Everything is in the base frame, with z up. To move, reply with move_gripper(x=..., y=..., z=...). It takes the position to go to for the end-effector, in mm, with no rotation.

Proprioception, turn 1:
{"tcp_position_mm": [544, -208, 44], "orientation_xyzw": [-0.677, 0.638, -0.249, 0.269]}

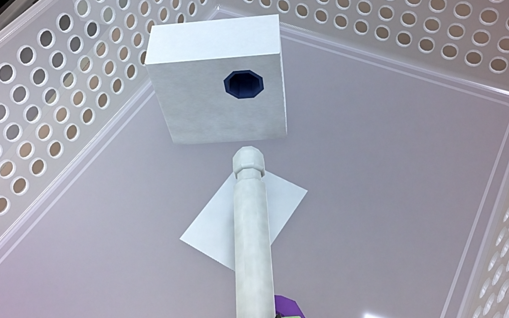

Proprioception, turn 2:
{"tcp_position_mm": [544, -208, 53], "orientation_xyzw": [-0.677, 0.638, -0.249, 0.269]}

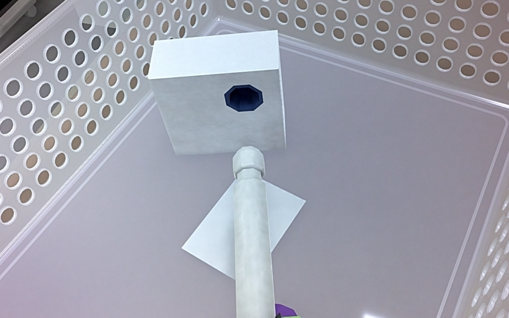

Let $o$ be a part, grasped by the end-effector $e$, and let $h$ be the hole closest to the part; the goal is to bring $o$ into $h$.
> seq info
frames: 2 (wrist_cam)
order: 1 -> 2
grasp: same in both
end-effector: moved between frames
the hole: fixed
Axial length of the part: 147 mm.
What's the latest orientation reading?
[-0.677, 0.638, -0.249, 0.269]
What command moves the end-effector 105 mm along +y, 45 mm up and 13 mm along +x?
move_gripper(x=557, y=-103, z=98)
